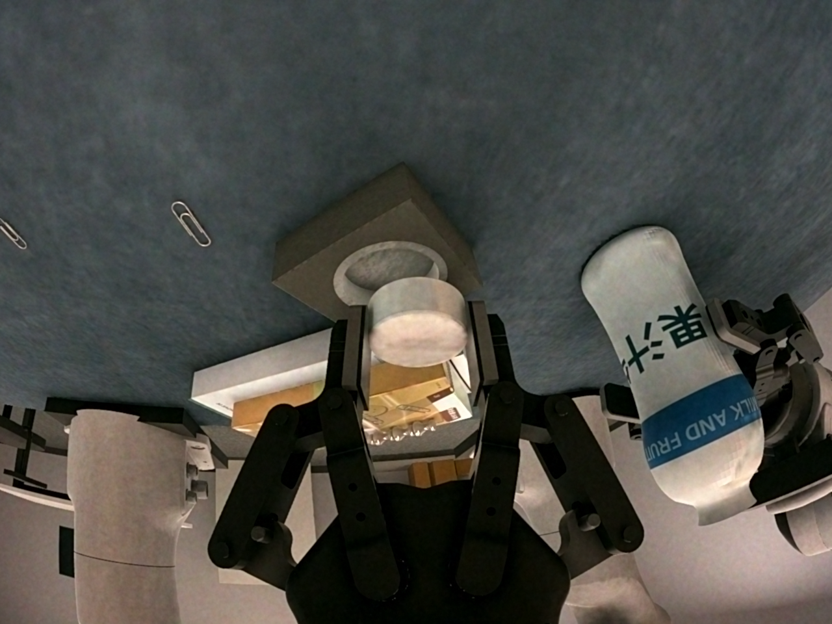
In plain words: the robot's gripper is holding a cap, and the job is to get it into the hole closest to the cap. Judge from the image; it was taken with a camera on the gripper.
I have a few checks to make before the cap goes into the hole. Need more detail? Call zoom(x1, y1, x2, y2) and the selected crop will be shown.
zoom(290, 200, 530, 440)
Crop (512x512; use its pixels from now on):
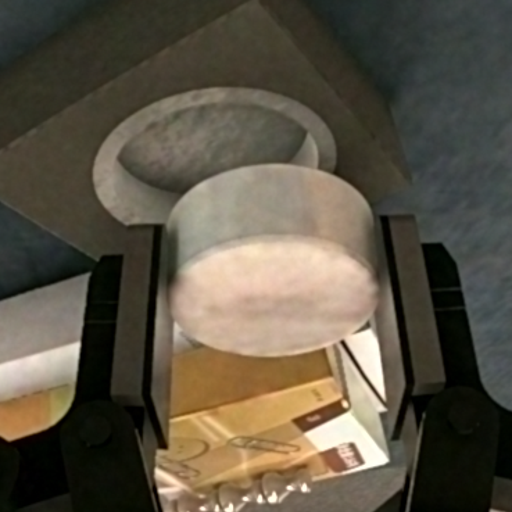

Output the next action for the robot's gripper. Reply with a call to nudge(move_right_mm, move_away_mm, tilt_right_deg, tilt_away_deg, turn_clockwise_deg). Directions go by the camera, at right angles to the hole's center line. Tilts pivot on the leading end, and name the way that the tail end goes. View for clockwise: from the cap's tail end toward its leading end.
nudge(-8.9, -4.9, 6, 4, 0)
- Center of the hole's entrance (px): (215, 173)
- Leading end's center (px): (270, 232)
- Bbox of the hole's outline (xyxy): [112, 102, 317, 232]
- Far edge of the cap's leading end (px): (276, 289)
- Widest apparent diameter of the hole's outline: 207 px
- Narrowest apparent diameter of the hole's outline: 128 px
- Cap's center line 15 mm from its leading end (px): (273, 296)
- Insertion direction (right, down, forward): [-0.14, -0.83, 0.55]
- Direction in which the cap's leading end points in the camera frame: [-0.04, -0.79, 0.61]
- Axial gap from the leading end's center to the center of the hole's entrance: 13 mm
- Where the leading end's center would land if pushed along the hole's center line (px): (261, 181)
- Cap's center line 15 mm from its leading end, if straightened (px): (281, 298)
